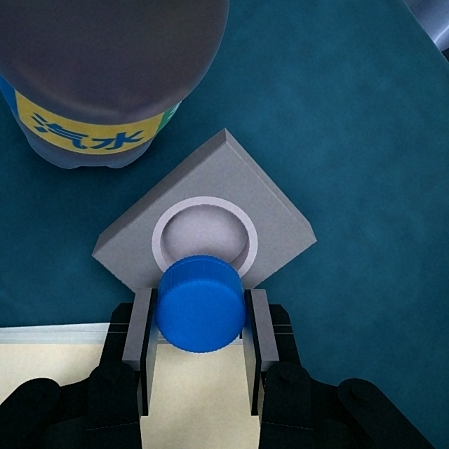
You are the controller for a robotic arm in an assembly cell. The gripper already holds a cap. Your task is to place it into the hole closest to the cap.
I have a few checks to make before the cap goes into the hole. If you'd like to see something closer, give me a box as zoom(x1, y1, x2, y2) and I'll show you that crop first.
zoom(20, 170, 270, 420)
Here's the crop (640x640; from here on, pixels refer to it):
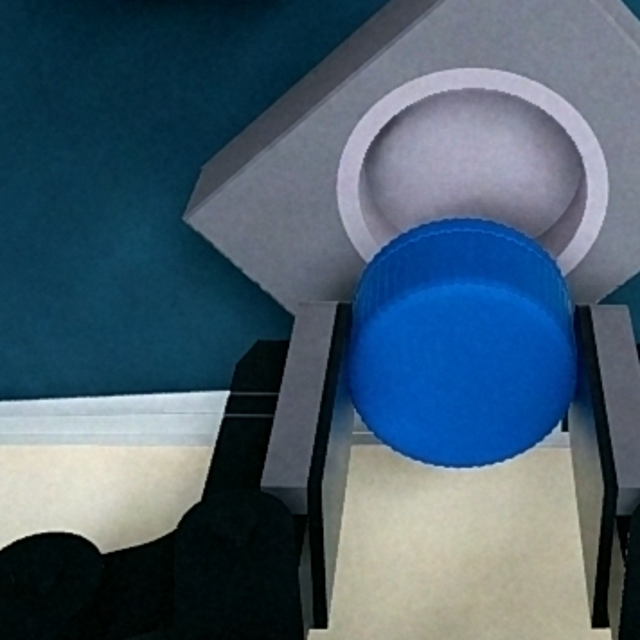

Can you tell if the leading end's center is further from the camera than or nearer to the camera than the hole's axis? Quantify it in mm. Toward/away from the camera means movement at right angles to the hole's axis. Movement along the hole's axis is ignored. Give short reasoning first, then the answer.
Leading end at [462, 312], hole at [473, 193]
Gap along the axis ≈ 4.0 mm
Pushed straight in, it lands at [462, 296]
Its miss has a component of 103.8 px further from the camera
Scale that way ≈ 6.1 px/mm
Offset = 103.8 / 6.1 = 17.0 mm
Answer: 17.0 mm further

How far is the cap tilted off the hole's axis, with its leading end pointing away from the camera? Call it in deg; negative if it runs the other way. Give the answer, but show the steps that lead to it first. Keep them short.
If it were straight, the cap would be seen about 33° from end-on
It's seen about 33° from end-on
Its back end leans 33 - 33 = 0°
Answer: 0

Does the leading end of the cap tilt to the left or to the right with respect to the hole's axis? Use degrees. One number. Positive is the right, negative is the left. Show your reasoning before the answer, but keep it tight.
Leading end at [462, 312]
10 mm back along its center line: [462, 352]
If it were straight, that would be at [461, 352]
The difference has a component of 1.5 px to the right
At about 7.41 px/mm, that's 1.5 / 7.41 = 0.2 mm
Its back end leans asin(0.2 / 10) = 1° that way, so its leading end points to the left
Answer: -1
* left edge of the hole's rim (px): [358, 191]
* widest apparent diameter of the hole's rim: 229 px
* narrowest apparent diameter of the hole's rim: 201 px
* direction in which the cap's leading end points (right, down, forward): [-0.05, -0.43, 0.90]
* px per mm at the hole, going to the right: 7.2
